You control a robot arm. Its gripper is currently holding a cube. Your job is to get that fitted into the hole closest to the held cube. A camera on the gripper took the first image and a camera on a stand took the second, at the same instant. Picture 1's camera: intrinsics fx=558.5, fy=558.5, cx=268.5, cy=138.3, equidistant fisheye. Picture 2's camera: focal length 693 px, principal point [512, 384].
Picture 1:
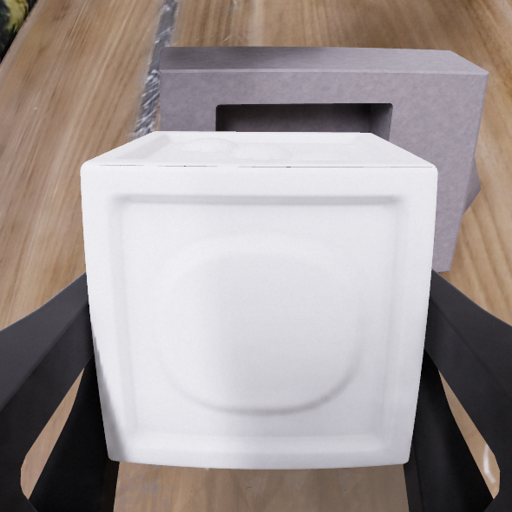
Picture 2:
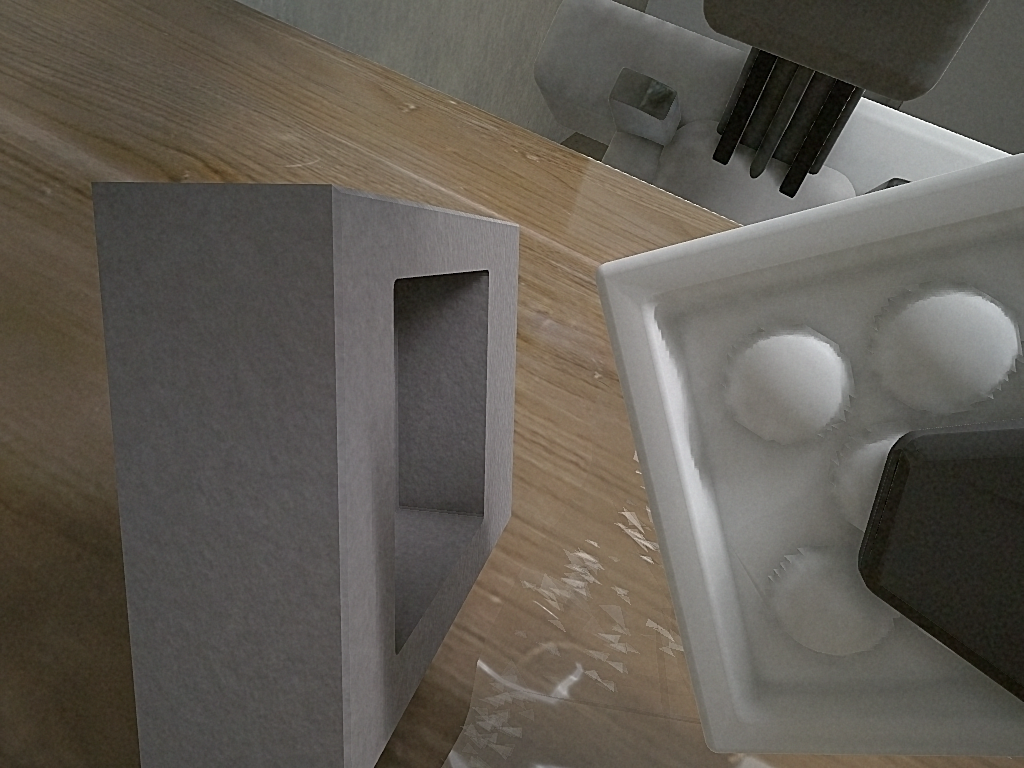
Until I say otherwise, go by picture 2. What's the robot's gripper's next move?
Swing the cube's back end 13° toward the bottom of the picture and 13° to the far side, pivoting on its leading end. Shift the cube 18.6 mm to the far side. Then push it straight in.
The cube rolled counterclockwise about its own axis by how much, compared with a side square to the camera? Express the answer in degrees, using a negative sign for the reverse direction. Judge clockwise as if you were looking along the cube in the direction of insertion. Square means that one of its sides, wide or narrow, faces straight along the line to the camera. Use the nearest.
+15
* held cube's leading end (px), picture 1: [261, 241]
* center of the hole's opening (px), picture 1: [302, 186]
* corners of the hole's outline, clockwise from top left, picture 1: [215, 104], [393, 103], [373, 252], [216, 261]
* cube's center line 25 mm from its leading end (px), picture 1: [260, 276]
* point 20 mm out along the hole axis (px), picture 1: [316, 218]
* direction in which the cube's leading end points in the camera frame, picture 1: [0.00, -0.10, 0.99]
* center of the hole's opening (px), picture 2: [450, 430]
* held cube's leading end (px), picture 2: [680, 449]
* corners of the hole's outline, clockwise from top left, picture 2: [393, 279], [489, 269], [483, 520], [395, 658]
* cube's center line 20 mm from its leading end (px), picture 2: [838, 425]
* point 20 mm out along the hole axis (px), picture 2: [564, 439]
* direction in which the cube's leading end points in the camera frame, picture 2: [-0.91, 0.19, 0.38]
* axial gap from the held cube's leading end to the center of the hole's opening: 38.0 mm
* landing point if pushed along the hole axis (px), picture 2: [416, 428]
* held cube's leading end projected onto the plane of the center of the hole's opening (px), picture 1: [245, 173]
